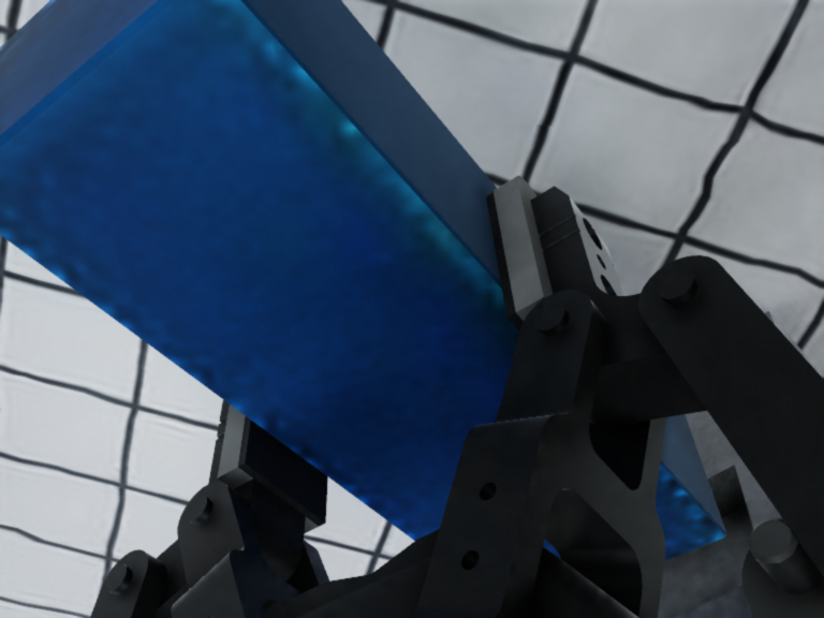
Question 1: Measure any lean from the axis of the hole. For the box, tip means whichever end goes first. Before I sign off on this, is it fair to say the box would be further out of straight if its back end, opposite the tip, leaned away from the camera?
No
